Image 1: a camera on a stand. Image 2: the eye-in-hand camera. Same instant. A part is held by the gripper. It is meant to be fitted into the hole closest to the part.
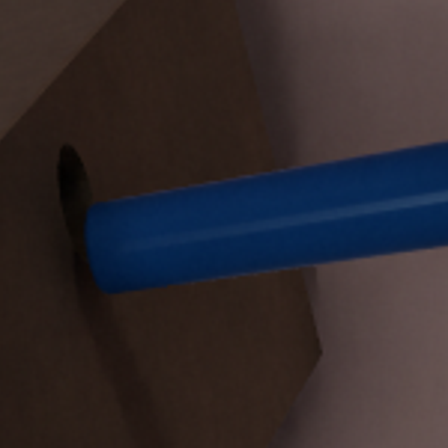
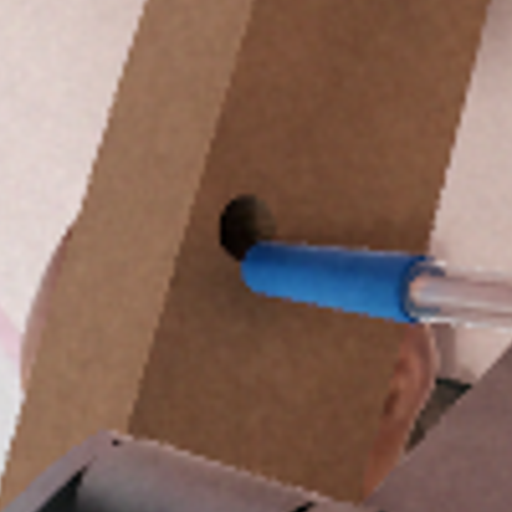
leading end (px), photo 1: (94, 250)
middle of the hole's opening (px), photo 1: (77, 203)
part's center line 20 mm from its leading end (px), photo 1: (301, 216)
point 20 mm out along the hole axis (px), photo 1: (280, 163)
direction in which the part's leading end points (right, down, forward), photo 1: [-0.96, 0.15, 0.22]
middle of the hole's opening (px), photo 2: (247, 228)
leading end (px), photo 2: (260, 267)
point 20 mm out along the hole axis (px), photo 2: (314, 234)
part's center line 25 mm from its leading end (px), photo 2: (352, 280)
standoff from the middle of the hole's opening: 2 mm
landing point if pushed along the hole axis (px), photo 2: (254, 266)
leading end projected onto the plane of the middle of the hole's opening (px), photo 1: (73, 254)
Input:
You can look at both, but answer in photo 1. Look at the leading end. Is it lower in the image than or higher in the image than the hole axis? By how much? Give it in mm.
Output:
5 mm lower
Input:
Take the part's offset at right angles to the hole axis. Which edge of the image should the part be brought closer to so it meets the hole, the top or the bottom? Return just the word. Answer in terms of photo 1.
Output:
top
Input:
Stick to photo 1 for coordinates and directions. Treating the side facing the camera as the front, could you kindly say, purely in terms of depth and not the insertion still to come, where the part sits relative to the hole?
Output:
In front of it
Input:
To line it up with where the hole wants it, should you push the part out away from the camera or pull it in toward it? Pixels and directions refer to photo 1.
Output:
Push out
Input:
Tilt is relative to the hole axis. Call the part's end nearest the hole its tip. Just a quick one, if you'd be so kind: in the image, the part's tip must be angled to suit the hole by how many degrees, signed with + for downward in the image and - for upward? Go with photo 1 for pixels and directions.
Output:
+2°
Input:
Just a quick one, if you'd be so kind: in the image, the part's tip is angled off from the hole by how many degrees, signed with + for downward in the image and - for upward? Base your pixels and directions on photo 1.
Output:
-2°
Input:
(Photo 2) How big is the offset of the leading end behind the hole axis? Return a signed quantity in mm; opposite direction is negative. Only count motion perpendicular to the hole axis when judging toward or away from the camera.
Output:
+2
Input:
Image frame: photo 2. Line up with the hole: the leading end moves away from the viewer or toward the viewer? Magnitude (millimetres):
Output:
2 mm toward
